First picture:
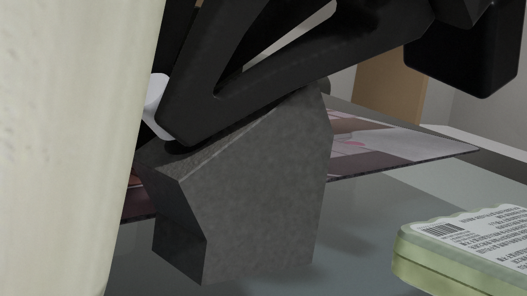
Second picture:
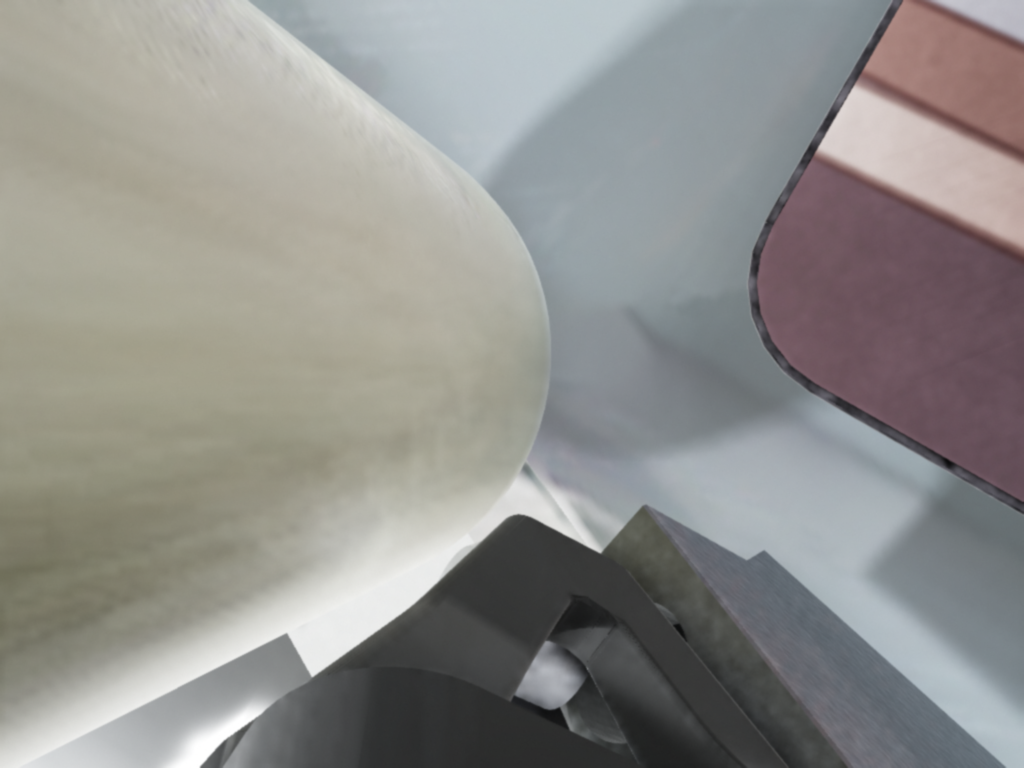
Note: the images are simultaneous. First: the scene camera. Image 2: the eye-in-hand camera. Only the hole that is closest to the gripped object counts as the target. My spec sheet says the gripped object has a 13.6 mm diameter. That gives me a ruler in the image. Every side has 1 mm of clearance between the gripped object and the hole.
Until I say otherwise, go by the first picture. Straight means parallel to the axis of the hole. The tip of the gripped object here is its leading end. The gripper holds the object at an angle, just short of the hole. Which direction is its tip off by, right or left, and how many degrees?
Right, 13.5 degrees
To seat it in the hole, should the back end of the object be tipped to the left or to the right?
right
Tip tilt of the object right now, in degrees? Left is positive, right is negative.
-13.5°
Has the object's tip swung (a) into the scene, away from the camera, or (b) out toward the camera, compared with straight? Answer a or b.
a
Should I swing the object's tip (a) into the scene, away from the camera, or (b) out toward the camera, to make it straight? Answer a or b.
b
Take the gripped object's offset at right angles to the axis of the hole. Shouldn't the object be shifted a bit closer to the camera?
No
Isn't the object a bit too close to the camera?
Yes
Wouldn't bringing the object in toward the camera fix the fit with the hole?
No
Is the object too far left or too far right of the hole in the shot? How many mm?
Left, 1.2 mm
